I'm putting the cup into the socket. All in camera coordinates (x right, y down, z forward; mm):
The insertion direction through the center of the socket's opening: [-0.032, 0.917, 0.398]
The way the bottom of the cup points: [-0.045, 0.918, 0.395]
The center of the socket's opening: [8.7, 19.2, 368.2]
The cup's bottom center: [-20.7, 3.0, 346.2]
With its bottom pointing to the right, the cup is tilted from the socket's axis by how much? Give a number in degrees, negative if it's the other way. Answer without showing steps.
-1

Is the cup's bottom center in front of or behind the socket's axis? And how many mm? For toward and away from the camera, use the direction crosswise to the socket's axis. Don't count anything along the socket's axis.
In front, 14 mm

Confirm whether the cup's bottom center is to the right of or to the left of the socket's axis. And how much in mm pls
Left, 30 mm
